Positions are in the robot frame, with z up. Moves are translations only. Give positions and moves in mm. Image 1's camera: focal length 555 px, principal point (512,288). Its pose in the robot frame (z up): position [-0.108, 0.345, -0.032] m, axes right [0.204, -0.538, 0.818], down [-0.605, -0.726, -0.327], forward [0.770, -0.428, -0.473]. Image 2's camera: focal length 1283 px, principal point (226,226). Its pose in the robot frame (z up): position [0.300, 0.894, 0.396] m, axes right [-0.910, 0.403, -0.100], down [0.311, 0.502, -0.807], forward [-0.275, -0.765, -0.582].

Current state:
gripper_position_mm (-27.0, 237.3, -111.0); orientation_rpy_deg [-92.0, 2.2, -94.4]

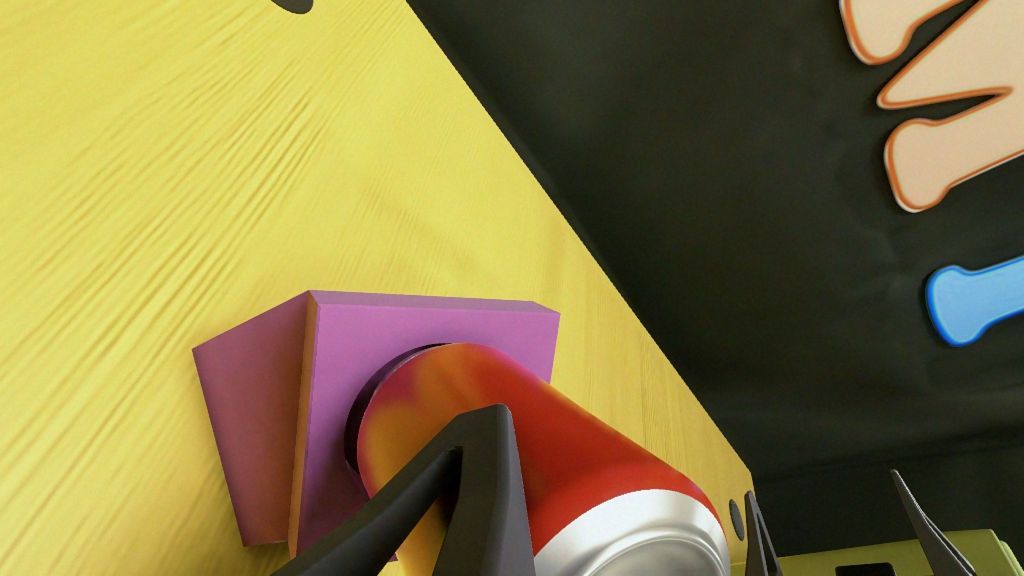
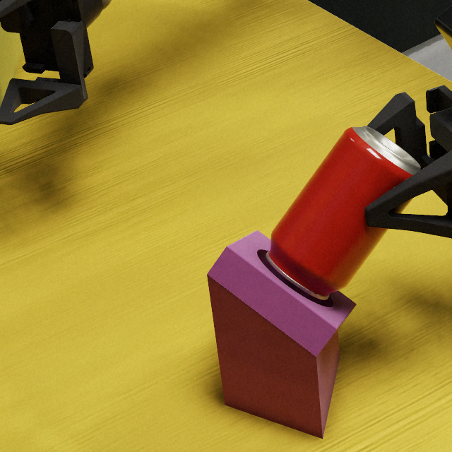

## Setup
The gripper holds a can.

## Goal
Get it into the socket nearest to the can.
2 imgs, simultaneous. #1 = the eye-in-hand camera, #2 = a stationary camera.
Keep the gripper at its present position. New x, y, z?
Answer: (-27.0, 237.3, -111.0)
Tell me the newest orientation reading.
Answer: [-92.0, 2.2, -94.4]
